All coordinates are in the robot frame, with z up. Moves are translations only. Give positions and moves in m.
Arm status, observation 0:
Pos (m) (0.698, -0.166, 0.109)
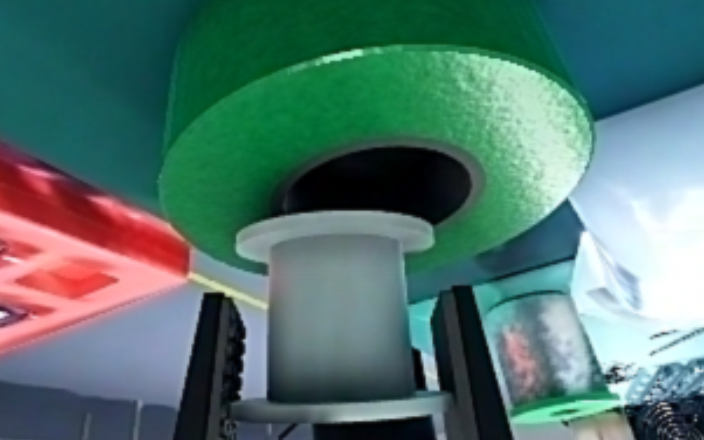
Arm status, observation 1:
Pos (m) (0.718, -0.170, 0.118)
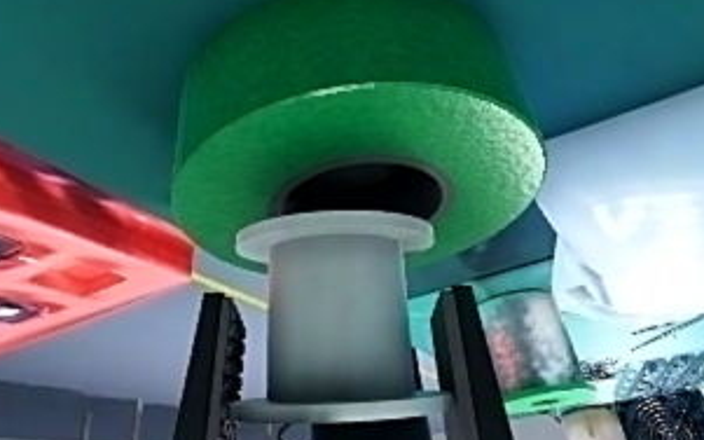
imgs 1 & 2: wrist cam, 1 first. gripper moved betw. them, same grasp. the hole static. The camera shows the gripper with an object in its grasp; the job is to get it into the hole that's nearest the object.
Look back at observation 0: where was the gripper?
(0.698, -0.166, 0.109)
